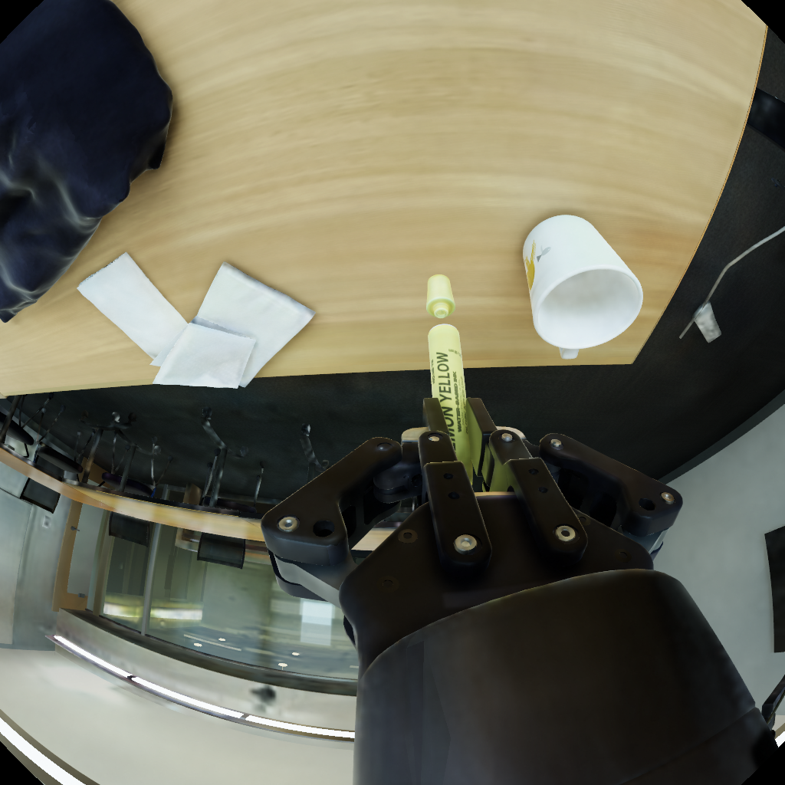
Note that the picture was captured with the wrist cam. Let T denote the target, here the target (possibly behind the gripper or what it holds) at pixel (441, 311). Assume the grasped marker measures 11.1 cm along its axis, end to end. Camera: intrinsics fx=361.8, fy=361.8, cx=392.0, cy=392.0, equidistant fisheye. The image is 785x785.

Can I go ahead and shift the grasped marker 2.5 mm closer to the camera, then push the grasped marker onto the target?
No. That move goes the wrong way. Shift the grasped marker 2.5 mm farther from the camera. Then slide it straight on.
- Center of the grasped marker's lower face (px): [443, 333]
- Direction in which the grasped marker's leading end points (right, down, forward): [0.01, -0.84, 0.55]
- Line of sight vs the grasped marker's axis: 48°
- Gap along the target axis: 20.6 mm
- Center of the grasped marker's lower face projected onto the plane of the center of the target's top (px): [441, 309]
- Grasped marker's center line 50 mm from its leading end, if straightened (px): [448, 408]
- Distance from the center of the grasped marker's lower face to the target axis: 2.5 mm
